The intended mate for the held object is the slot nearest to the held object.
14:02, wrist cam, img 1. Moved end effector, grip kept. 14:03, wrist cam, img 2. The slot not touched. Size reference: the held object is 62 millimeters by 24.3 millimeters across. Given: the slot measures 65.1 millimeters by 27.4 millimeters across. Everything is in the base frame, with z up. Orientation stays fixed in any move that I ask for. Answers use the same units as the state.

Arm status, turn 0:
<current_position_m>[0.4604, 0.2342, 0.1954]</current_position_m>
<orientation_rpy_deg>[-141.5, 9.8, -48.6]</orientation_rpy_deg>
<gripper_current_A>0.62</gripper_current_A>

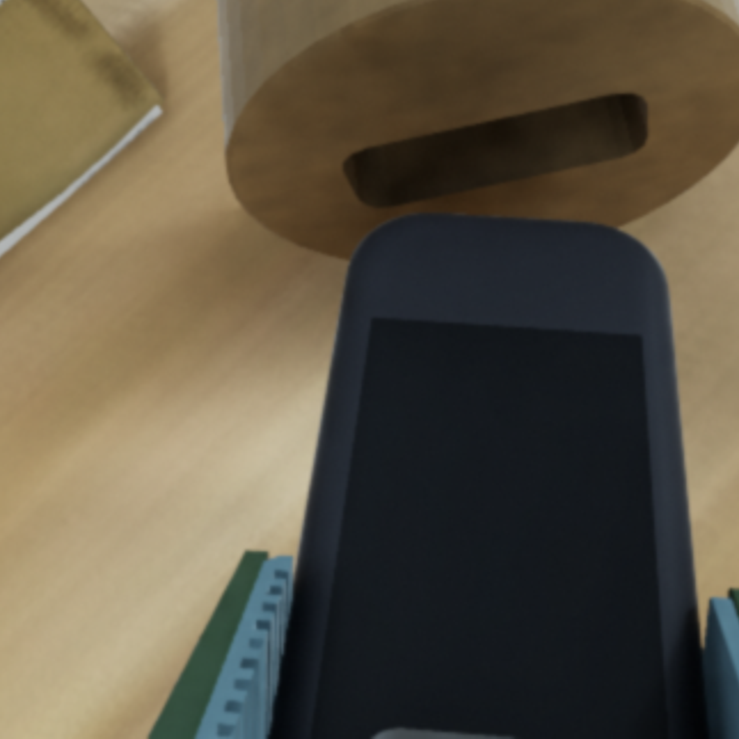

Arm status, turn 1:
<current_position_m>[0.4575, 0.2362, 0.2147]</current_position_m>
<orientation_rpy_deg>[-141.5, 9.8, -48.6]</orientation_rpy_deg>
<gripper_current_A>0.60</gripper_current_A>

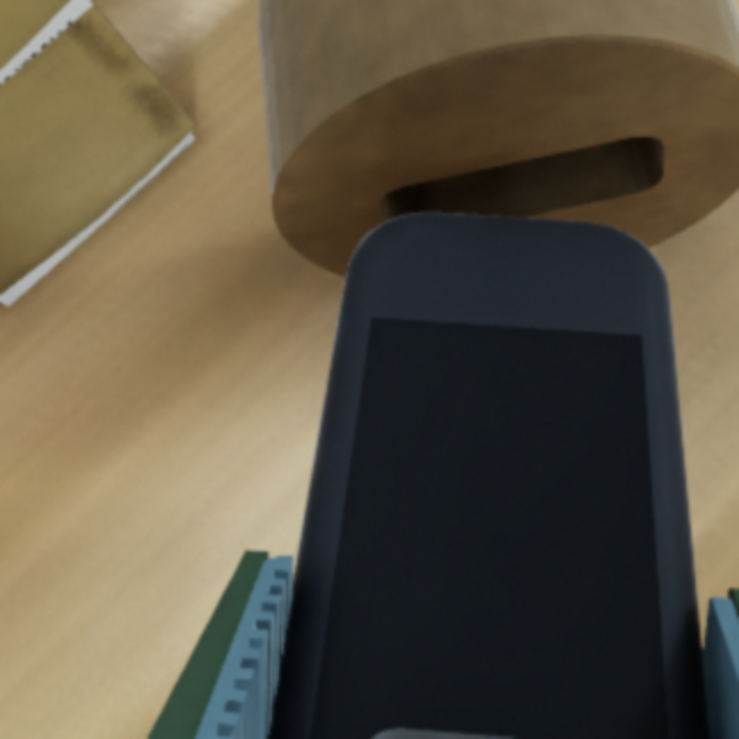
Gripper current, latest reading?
0.60 A
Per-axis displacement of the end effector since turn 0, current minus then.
[-0.0029, 0.0020, 0.0193]
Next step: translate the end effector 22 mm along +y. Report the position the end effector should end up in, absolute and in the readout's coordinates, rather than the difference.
[0.4575, 0.2582, 0.2147]
